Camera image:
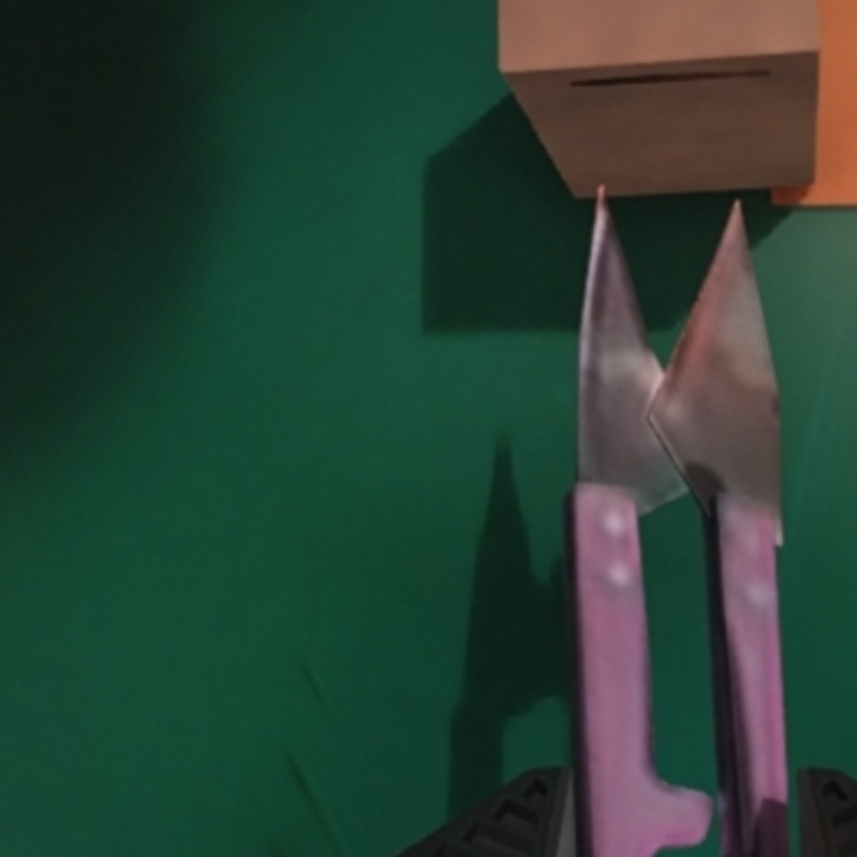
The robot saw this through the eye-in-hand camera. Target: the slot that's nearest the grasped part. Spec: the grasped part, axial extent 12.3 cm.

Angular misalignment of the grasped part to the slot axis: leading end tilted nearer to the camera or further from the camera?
Further
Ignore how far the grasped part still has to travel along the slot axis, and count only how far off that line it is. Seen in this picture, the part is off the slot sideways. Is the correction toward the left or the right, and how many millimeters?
Toward the right, 0.6 mm
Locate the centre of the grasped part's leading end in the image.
(669, 193)
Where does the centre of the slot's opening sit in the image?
(669, 77)
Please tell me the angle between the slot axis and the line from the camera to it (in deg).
70.6 degrees
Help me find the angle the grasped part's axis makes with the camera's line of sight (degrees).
62.0 degrees
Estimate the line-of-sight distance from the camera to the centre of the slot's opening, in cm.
20.3 cm
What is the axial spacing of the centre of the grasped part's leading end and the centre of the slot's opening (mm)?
16.8 mm
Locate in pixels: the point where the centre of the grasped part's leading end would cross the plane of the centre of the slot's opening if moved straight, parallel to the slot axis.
(664, 78)
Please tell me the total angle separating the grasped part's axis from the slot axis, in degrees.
13.2 degrees
